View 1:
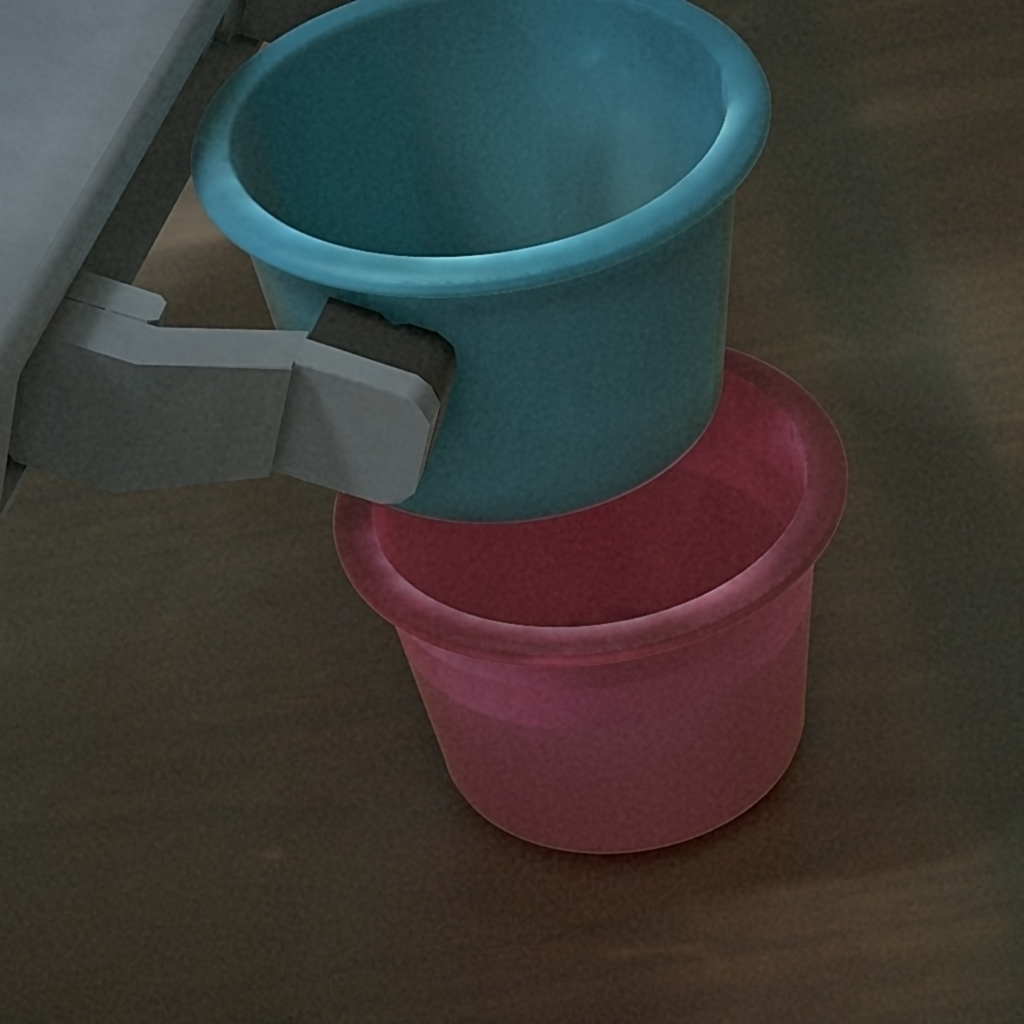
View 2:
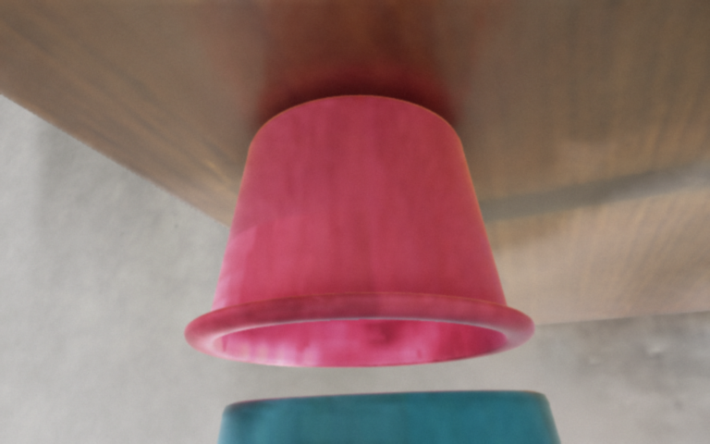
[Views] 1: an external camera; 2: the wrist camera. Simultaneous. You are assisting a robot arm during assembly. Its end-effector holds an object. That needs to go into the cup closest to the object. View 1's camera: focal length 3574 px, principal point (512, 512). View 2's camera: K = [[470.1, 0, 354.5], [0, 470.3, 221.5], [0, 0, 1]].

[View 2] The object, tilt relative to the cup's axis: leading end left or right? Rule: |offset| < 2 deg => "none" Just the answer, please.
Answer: none

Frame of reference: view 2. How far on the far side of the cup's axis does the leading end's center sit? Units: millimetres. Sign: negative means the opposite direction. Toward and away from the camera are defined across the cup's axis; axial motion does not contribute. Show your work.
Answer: View 2: leading end at (382, 398), cup at (359, 349)
View 1: leading end at (516, 398), cup at (587, 480)
Let g be the gap along the axis, d the offset away from view 2's camera, and s the offset to the right in view 2
s ≈ 4.3 mm
In view 2 it looks 8.8 mm out along the axis: 0.99 g + 0.14 d = 8.8
In view 1 it looks -7.9 mm across the axis (right is positive): 0.95 d + 0.3 s = -7.9
Solving: g = 10.3 mm, d = -9.7 mm
So: -9.7

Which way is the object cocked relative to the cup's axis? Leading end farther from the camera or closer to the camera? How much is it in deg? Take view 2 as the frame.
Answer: 1 deg closer

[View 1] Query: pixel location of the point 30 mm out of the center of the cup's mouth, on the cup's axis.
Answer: (560, 302)

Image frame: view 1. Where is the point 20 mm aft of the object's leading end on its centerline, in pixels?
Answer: (500, 278)

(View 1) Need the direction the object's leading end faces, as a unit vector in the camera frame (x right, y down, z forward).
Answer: [0.11, 0.78, 0.61]

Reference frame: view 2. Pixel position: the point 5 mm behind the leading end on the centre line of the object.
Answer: (384, 428)

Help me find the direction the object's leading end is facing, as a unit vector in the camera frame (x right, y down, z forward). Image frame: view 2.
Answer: [-0.03, -0.92, 0.38]

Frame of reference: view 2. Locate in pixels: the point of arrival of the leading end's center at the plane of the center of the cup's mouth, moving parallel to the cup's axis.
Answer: (380, 341)

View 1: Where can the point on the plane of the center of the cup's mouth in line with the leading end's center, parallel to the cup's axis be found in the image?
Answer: (525, 458)
